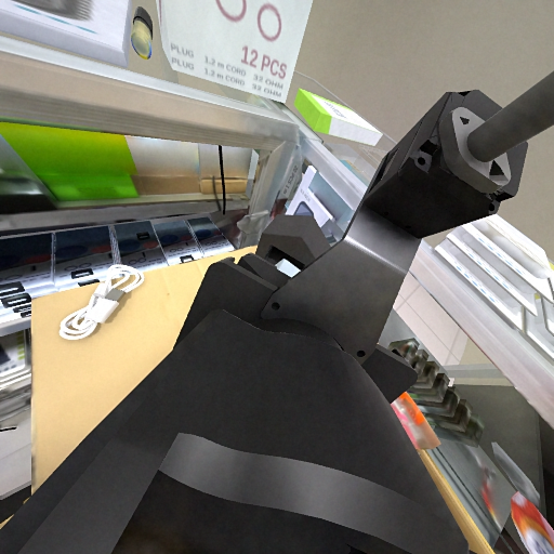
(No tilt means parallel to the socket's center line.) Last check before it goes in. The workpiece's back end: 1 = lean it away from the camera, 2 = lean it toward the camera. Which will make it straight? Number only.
2
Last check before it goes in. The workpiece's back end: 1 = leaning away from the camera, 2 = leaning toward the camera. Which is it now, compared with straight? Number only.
1
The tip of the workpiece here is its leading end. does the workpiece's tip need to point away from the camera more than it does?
yes
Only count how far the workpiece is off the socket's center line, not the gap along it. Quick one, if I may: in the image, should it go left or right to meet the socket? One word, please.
left
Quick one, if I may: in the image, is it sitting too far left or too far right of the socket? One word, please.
right
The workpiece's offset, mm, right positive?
15.1 mm
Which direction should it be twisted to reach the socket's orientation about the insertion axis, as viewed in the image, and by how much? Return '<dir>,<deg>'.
counterclockwise,13.0
